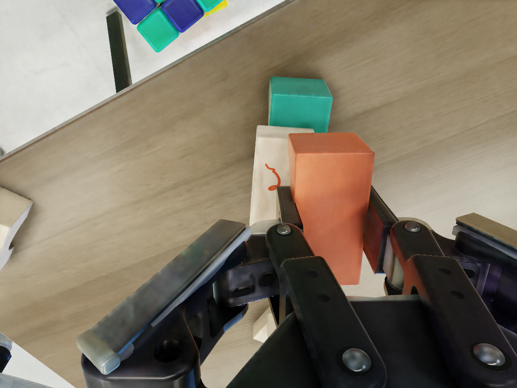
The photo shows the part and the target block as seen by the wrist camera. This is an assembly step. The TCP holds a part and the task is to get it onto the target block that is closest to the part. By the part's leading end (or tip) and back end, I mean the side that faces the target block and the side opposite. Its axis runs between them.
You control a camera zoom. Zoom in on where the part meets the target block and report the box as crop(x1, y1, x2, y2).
crop(220, 50, 460, 290)
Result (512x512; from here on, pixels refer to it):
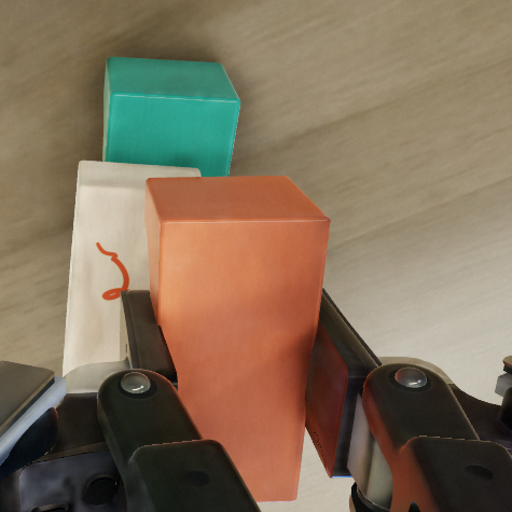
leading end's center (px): (209, 309)
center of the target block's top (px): (129, 305)
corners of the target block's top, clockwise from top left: (77, 184), (209, 193), (172, 407), (60, 400)
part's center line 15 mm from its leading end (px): (221, 338)
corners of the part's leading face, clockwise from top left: (145, 176), (288, 174), (264, 424), (138, 426)
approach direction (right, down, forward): [0.00, -0.54, 0.84]
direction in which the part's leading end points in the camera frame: [-0.02, -0.40, 0.92]
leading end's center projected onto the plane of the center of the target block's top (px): (201, 278)
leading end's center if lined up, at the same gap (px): (132, 336)

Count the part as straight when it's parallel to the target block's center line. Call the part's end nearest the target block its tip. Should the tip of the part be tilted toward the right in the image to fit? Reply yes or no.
yes

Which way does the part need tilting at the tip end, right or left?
Right

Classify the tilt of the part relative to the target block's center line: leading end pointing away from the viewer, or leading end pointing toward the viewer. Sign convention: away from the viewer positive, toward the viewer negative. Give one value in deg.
9

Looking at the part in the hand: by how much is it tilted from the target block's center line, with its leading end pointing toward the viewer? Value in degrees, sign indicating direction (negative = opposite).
-9

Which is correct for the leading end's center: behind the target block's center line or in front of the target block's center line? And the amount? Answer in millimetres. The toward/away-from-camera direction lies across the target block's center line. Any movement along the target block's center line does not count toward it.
4 mm in front

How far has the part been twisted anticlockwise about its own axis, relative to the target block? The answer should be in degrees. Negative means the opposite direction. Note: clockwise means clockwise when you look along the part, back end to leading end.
5

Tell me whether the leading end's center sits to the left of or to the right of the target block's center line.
right
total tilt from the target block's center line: 10 degrees
